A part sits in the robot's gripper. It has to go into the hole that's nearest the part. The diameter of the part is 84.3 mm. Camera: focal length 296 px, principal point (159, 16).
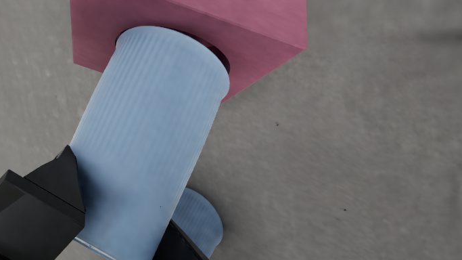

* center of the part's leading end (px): (170, 68)
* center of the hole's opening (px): (170, 59)
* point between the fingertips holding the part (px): (111, 181)
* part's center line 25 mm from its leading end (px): (156, 98)
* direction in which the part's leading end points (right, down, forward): [0.37, -0.67, 0.64]
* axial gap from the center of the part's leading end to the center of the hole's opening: 9.3 mm
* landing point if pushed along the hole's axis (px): (173, 56)
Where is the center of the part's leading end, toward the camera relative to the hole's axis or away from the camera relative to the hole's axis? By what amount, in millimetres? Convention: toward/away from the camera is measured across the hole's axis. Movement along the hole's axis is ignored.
toward, 5.3 mm
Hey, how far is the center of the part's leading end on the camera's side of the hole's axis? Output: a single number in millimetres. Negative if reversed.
5.3
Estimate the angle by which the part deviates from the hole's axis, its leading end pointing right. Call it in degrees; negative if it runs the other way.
8.3
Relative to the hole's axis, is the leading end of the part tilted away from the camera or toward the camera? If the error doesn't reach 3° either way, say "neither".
away
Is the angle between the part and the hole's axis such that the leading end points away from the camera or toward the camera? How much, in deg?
away, 8.3°
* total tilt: 11.7°
